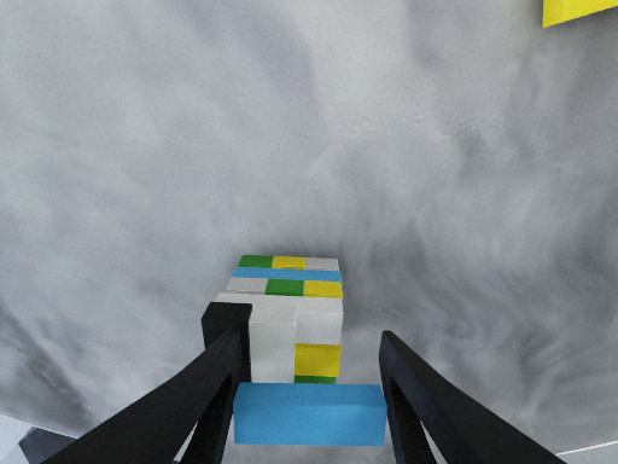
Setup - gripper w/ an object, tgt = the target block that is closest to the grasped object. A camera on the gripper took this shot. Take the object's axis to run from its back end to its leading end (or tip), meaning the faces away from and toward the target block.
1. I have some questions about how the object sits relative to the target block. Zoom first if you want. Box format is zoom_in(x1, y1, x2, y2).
zoom_in(180, 214, 430, 464)
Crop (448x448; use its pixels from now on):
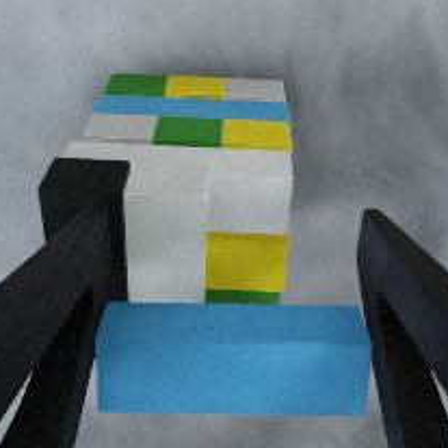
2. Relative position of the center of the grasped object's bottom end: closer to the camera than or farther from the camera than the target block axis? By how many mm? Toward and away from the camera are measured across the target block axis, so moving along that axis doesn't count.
Closer, 0.2 mm
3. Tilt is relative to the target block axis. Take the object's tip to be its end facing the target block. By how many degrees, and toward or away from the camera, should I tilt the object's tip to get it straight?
13 degrees, toward the camera.
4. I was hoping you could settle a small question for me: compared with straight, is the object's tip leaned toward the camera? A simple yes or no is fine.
No
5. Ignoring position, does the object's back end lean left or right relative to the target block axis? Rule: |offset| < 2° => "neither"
neither
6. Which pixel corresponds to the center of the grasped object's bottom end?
(232, 337)
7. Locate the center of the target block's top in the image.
(246, 267)
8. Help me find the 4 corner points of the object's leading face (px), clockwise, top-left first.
(107, 300), (359, 304), (354, 373), (109, 368)
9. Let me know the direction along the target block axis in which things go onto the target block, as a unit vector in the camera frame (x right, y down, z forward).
[0.02, -0.41, 0.91]
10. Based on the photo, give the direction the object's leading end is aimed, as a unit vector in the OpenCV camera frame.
[0.00, -0.19, 0.98]
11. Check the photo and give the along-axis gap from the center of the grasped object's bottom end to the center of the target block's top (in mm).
17.6 mm
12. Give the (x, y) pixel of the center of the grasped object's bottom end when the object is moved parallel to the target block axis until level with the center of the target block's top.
(234, 266)
